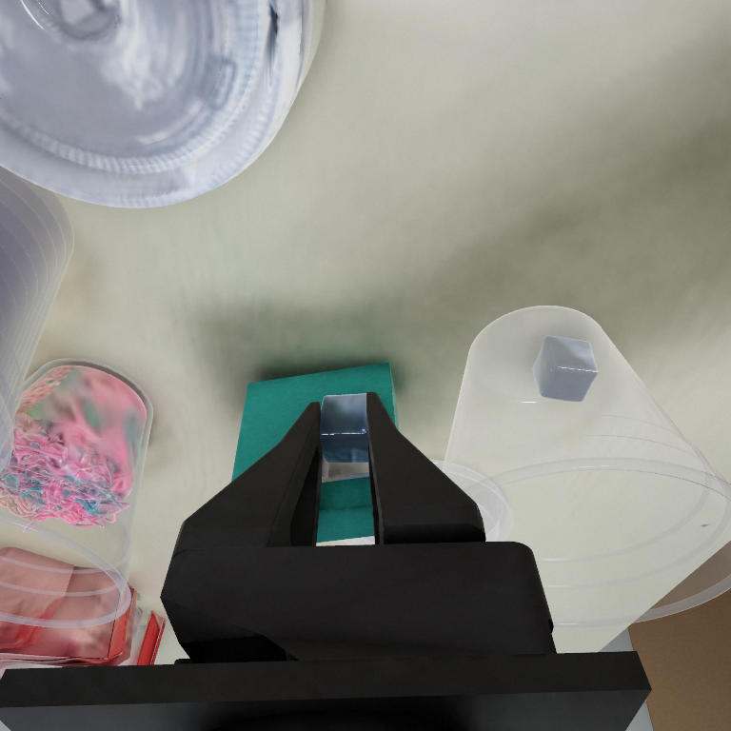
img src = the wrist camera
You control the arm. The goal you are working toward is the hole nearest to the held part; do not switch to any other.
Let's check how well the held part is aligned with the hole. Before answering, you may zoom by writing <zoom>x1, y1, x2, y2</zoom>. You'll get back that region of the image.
<zoom>300, 400, 430, 530</zoom>
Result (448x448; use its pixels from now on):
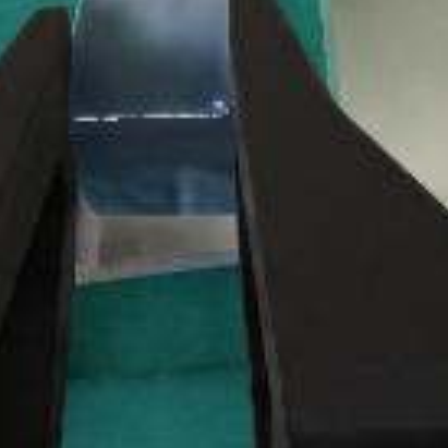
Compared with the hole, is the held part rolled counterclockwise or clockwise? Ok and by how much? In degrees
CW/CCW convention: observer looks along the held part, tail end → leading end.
8° clockwise
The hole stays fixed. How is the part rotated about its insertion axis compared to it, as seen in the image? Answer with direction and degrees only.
clockwise 8 degrees
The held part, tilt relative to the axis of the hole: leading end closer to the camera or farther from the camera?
Farther
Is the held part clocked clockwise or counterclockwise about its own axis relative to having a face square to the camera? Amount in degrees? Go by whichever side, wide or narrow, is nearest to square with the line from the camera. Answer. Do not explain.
21° clockwise
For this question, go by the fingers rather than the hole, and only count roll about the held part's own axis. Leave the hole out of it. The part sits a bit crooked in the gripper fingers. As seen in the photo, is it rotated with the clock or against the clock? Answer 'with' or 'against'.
with
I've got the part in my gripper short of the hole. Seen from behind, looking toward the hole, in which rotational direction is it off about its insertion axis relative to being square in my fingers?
Clockwise
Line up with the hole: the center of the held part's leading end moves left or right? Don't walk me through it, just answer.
Left
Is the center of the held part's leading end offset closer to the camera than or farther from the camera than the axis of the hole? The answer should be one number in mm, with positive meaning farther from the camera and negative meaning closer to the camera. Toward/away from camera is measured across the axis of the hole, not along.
-2
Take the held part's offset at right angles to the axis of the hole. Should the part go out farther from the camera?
Yes
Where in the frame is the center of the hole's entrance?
[171, 176]
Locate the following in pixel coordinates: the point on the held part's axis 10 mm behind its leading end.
[165, 92]
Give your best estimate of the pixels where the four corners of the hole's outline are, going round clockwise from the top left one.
[76, 114], [265, 88], [275, 242], [71, 269]
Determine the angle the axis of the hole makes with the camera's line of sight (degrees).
39
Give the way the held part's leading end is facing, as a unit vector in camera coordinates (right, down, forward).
[0.16, 0.65, 0.74]
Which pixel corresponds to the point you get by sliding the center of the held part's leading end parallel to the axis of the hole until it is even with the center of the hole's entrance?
[194, 184]
